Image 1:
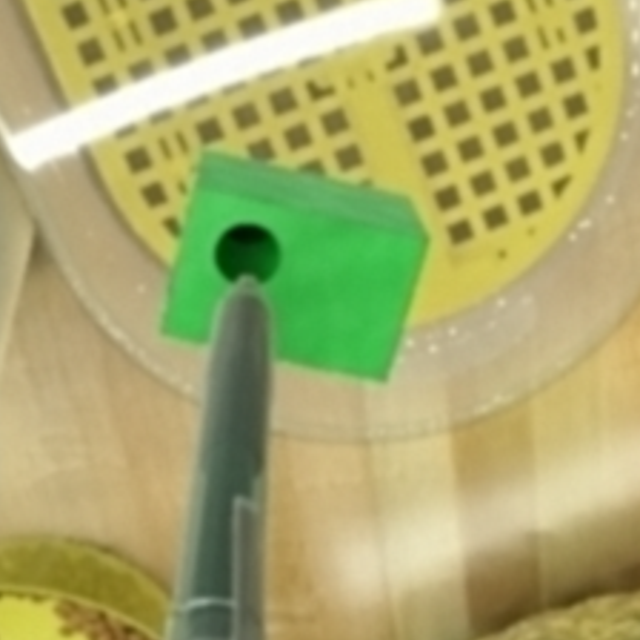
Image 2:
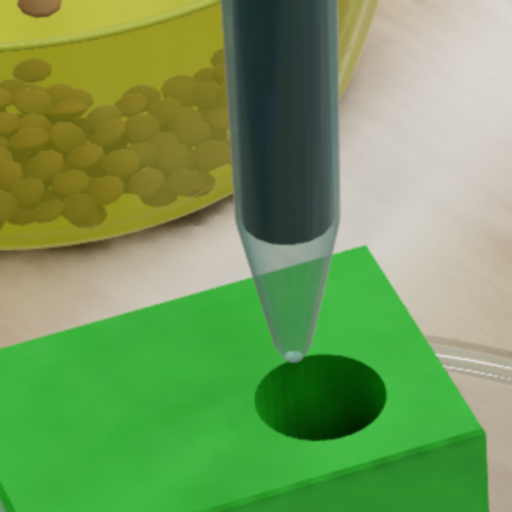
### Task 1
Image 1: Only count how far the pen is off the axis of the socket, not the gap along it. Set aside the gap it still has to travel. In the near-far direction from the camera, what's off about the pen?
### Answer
It's too far from the camera.
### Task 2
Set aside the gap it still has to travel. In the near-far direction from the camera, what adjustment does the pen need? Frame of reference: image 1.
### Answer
Move it nearer the camera.
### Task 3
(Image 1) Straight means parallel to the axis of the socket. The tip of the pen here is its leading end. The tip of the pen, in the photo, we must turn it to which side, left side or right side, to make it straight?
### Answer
left
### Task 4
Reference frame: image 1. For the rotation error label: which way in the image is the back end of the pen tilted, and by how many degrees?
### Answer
Left, 2°
